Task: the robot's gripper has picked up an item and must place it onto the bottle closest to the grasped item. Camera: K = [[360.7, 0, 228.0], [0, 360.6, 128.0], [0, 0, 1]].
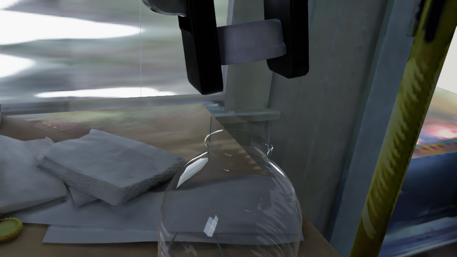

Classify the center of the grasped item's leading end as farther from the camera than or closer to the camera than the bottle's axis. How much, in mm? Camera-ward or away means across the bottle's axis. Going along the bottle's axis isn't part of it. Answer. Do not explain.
closer, 2 mm
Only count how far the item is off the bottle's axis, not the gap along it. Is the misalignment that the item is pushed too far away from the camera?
No
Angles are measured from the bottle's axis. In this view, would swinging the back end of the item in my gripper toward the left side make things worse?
Yes
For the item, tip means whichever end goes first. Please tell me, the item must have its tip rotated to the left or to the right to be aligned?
To the left.
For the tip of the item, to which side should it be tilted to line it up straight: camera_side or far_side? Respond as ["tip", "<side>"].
["tip", "far_side"]
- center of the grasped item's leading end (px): (246, 58)
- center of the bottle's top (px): (239, 141)
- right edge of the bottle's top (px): (273, 145)
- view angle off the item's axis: 85°
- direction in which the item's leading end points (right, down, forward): [0.14, 0.95, 0.26]
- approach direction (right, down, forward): [-0.09, 0.91, 0.41]
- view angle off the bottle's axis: 64°
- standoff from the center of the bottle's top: 34 mm
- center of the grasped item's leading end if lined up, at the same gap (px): (248, 57)
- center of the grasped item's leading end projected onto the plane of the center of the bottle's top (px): (236, 143)
